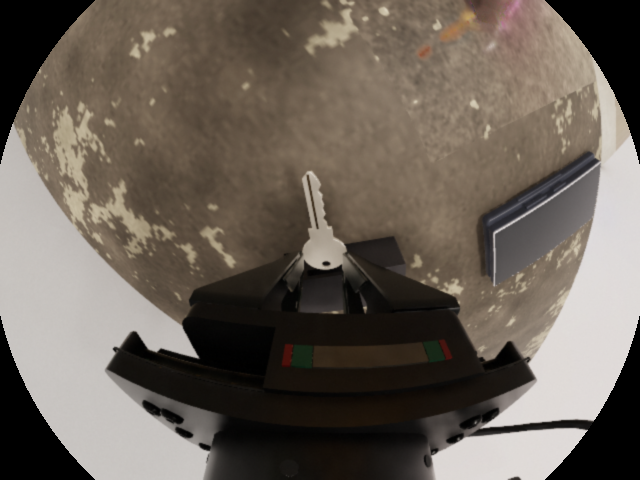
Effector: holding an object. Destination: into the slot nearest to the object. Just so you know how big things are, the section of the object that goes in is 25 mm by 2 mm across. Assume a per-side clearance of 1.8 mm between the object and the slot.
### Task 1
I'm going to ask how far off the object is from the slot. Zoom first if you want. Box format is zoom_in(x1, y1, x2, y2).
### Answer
zoom_in(210, 130, 410, 330)
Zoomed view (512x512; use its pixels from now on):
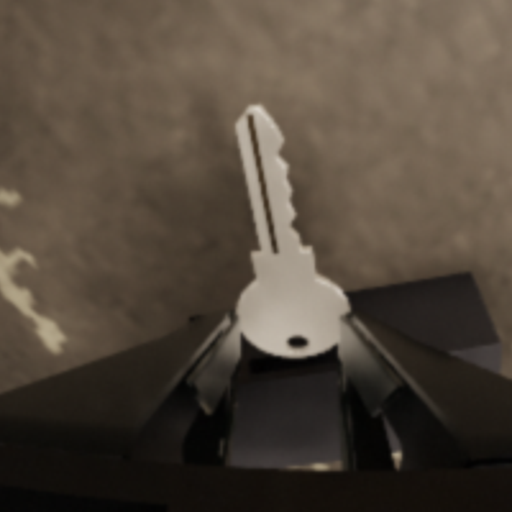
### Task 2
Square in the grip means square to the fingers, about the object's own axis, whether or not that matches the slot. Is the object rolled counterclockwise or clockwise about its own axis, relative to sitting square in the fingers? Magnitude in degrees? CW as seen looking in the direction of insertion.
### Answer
Clockwise, 1 degree
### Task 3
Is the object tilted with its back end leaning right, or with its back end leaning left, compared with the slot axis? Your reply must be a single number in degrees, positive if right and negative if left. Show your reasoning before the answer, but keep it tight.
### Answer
Leading end at [300, 355]
50 mm back along its center line: [263, 164]
If it were straight, that would be at [250, 160]
The difference has a component of 11.9 px right
At about 5.47 px/mm, that's 11.9 / 5.47 = 2.2 mm
Its back end leans asin(2.2 / 50) = 3° that way, so its leading end points left
So: +3
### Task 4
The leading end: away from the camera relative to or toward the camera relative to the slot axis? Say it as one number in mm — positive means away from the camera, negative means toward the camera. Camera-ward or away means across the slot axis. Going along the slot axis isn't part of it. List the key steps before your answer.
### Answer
Leading end at [300, 355], slot at [302, 359]
Gap along the axis ≈ 8.2 mm
Pushed straight in, it lands at [307, 379]
Its miss has a component of 20.7 px toward the camera
Scale that way ≈ 2.81 px/mm
Offset = 20.7 / 2.81 = 7.4 mm
So: -7.4
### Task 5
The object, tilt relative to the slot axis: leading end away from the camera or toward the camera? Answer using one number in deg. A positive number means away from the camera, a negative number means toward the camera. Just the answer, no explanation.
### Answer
+3
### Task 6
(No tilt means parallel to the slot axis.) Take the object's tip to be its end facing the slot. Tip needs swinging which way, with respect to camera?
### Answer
Toward the camera.
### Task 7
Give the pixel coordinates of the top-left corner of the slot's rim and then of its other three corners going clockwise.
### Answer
[248, 359], [357, 343], [359, 358], [247, 374]
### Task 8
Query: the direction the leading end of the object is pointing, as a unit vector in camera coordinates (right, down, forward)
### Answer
[0.15, 0.77, 0.62]
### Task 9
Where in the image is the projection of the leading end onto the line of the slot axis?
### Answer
[296, 335]
